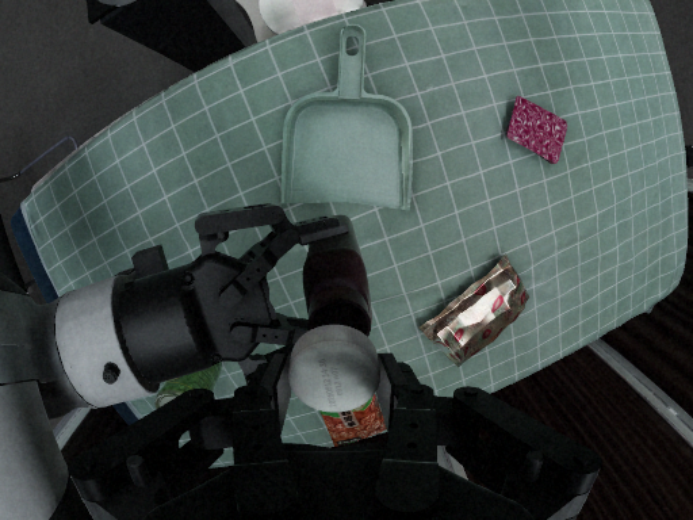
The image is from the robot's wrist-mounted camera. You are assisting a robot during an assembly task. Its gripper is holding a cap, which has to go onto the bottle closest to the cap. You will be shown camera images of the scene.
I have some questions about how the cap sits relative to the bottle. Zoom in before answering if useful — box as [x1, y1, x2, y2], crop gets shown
[240, 280, 410, 450]
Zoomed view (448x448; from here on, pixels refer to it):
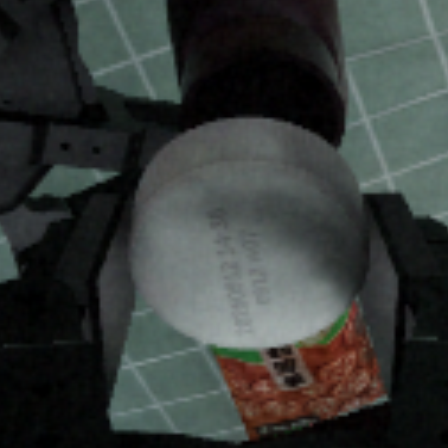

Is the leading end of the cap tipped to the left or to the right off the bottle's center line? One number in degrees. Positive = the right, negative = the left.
1.3

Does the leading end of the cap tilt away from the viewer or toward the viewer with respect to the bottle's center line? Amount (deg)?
toward, 0.7°

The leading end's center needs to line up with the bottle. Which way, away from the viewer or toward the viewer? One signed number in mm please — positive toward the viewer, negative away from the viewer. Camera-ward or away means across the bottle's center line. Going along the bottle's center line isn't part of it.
3.2

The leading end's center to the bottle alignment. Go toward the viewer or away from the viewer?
toward
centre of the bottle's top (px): [262, 124]
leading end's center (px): [248, 213]
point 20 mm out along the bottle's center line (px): [265, 178]
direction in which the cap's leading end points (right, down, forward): [-0.03, -0.33, 0.94]
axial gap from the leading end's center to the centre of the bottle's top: 26.6 mm
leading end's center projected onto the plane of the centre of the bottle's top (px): [246, 138]
